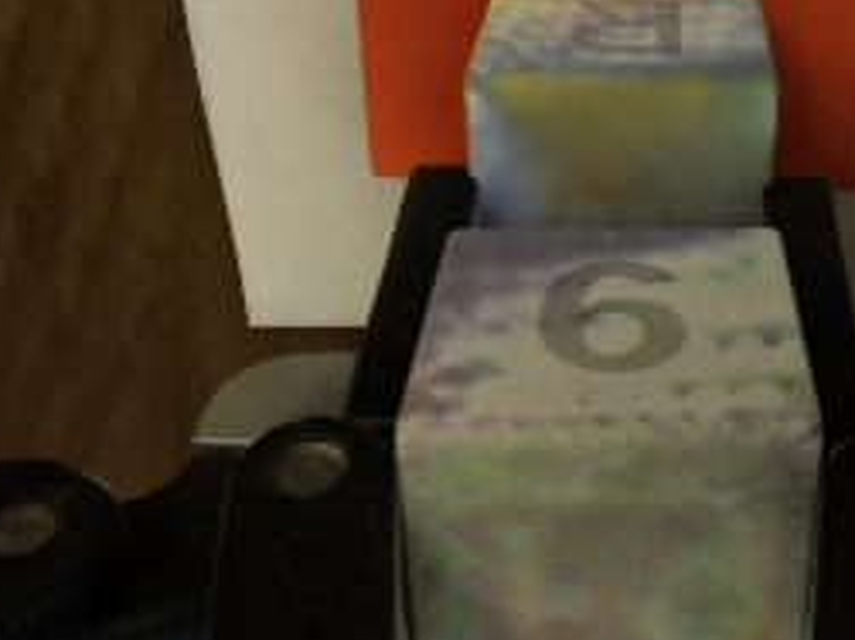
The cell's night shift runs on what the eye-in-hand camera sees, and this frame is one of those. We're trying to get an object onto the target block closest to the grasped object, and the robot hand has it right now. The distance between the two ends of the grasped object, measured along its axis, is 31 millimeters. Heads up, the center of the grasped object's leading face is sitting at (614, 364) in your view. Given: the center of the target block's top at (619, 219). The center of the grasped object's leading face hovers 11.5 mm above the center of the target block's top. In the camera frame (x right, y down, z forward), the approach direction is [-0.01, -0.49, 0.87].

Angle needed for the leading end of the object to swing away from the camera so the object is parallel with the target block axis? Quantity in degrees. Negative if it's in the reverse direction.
-0.4
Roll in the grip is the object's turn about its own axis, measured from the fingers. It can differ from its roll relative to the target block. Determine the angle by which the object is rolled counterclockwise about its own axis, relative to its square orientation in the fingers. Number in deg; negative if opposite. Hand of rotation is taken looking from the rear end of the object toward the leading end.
0.7
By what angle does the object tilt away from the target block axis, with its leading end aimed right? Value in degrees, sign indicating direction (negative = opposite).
-0.4
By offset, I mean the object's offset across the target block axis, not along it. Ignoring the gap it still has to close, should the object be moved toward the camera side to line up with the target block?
Yes
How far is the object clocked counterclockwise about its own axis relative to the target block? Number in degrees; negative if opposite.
0.7
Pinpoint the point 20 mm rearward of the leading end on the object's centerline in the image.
(611, 501)
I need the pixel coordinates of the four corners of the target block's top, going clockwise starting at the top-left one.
(461, 74), (781, 81), (760, 347), (474, 342)
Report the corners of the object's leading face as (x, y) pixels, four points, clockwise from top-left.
(446, 222), (781, 224), (763, 489), (465, 489)
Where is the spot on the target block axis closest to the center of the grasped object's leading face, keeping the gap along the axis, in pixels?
(617, 277)
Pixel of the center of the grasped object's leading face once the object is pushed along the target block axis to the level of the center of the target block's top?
(616, 300)
